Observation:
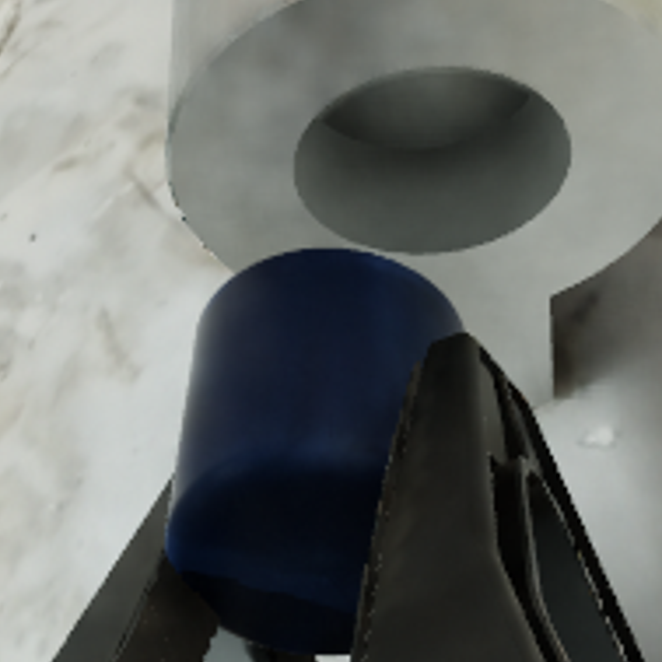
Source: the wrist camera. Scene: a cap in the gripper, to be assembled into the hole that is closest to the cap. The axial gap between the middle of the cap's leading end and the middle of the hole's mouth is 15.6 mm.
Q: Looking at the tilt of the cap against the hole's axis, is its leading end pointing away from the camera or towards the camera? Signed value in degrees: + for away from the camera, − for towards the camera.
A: 11

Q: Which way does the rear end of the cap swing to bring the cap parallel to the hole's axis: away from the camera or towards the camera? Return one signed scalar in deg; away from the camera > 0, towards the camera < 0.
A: 11

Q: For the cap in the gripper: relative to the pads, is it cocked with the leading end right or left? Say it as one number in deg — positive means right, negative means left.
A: 0

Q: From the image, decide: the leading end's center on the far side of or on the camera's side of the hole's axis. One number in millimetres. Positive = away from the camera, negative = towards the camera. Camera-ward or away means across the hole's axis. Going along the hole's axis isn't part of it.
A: 7.7

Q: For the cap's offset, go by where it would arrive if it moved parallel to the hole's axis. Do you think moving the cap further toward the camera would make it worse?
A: No

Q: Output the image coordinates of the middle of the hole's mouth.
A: (432, 166)

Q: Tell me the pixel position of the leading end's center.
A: (331, 350)

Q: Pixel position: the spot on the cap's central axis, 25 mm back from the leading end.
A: (320, 565)

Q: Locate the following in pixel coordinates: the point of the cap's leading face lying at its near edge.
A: (321, 245)

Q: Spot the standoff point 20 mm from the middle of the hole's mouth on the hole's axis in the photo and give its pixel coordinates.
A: (451, 331)

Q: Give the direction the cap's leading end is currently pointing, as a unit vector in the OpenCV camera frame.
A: [0.03, -0.57, 0.82]

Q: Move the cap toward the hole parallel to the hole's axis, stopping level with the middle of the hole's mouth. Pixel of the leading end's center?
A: (325, 225)

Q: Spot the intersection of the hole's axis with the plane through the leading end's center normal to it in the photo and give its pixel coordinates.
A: (446, 292)

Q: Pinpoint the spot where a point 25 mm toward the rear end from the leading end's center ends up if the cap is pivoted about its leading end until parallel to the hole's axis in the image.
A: (342, 596)
